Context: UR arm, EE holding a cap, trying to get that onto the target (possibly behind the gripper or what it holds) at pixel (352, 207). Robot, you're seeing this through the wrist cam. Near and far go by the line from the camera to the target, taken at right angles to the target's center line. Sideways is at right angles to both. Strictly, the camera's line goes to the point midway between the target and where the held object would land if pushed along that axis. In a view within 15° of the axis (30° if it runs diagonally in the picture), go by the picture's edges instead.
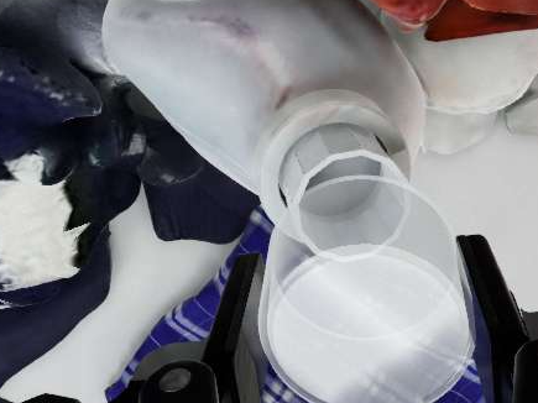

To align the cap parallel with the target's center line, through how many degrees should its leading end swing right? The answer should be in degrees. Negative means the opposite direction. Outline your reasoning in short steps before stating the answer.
Leading end at (363, 262)
20 mm back along its center line: (365, 315)
If it were straight, that would be at (387, 311)
The difference has a component of 21.9 px left
At about 4.83 px/mm, that's 21.9 / 4.83 = 4.5 mm
Its rear end leans asin(4.5 / 20) = 13° that way, so its leading end points right
=> -13
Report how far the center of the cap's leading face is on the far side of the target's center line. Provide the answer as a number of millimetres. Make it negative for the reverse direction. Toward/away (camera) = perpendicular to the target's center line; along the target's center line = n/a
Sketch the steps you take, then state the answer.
Leading end at (363, 262), target at (352, 207)
Gap along the axis ≈ 46.9 mm
Pushed straight on, it lands at (325, 186)
Its miss has a component of 32.0 px towards the camera
Scale that way ≈ 2.78 px/mm
Offset = 32.0 / 2.78 = 11.5 mm
=> -11.5
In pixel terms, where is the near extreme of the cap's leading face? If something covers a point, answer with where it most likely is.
(322, 182)
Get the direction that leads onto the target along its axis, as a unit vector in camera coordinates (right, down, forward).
[-0.18, -0.29, 0.94]
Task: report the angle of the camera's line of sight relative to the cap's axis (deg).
33°
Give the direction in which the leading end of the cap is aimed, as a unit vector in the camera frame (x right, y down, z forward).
[0.05, -0.33, 0.94]
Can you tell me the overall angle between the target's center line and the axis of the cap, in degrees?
14°
